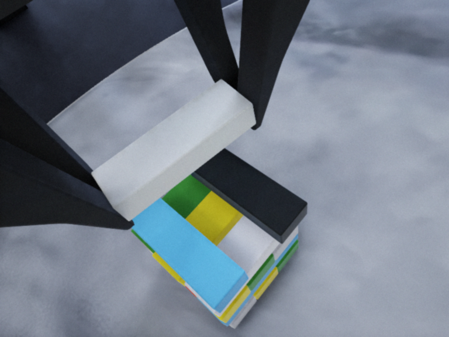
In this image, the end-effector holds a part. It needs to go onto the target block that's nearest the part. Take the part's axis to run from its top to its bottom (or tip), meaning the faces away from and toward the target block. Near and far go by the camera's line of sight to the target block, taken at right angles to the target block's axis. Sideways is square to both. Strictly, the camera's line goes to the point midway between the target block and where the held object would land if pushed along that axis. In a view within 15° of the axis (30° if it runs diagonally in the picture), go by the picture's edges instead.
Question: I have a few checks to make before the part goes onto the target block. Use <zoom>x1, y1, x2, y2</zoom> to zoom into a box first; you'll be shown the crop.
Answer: <zoom>20, 60, 260, 300</zoom>
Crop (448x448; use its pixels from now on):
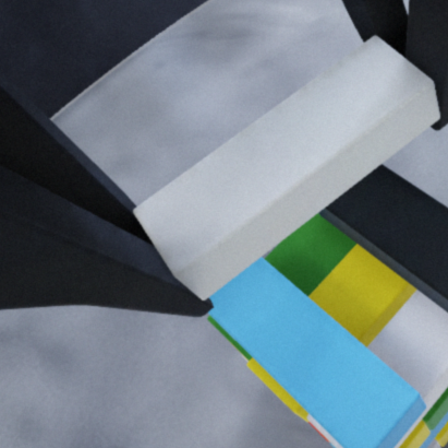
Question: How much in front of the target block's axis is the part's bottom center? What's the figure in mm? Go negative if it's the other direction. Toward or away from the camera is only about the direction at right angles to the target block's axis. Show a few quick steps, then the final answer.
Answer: Bottom at [302, 178], target block at [355, 290]
Gap along the axis ≈ 38.2 mm
Pushed straight on, it lands at [353, 268]
Its miss has a component of 19.7 px away from the viewer
Scale that way ≈ 3.96 px/mm
Offset = 19.7 / 3.96 = 5.0 mm
Final answer: -5.0
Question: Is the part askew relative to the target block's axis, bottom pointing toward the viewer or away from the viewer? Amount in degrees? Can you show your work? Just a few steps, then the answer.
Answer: Bottom at [302, 178]
10 mm back along its center line: [283, 145]
If it were straight, that would be at [283, 145]
The difference has a component of 0.0 px away from the viewer
At about 4.67 px/mm, that's 0.0 / 4.67 = 0.0 mm
Its top leans asin(0.0 / 10) = 0° that way
Final answer: 0°
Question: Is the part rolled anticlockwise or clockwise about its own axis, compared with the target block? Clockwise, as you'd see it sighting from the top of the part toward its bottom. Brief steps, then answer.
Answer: Across its bottom, its midline runs from [181, 269] to [413, 94]
Matched to the target block, that would run from [194, 284] to [398, 84]
So it's rolled about 9° clockwise
Final answer: clockwise
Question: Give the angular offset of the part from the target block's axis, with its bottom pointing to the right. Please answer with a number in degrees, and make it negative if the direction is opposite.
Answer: 0
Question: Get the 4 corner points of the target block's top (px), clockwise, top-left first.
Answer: [355, 242], [409, 283], [354, 344], [302, 298]
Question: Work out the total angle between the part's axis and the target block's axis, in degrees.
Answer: 0
